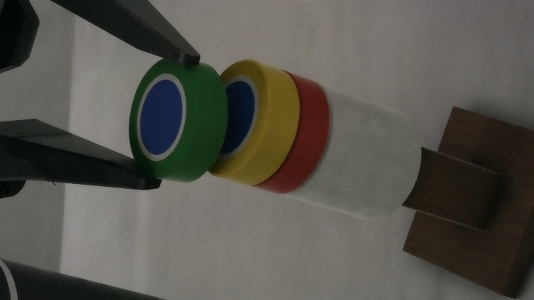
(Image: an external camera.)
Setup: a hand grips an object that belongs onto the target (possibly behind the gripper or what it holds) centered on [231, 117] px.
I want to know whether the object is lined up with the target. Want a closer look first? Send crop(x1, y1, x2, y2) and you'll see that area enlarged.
crop(50, 20, 330, 300)
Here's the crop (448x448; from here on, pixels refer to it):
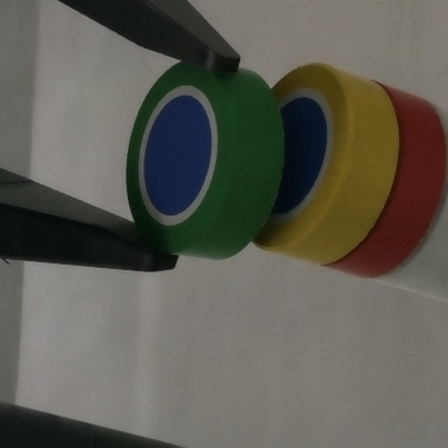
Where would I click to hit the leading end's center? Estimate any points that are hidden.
[229, 164]
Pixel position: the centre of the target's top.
[290, 155]
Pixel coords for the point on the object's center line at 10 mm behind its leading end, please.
[189, 157]
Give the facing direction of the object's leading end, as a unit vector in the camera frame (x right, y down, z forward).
[0.79, 0.13, 0.60]
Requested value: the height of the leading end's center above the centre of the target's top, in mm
6.2
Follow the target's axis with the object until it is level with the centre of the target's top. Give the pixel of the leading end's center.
[253, 172]
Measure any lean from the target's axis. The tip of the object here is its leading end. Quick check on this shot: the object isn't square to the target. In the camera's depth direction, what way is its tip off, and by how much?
Away from the camera, 2.8°
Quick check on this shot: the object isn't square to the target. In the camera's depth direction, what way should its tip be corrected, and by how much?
Toward the camera, 2.8°
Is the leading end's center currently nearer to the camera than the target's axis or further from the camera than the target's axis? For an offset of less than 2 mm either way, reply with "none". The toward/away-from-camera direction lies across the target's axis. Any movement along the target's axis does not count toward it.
Further
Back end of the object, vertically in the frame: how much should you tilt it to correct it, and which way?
6.6°, up
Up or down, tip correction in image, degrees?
Down 6.6°
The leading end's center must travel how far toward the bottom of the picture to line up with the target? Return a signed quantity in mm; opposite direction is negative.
-5.6
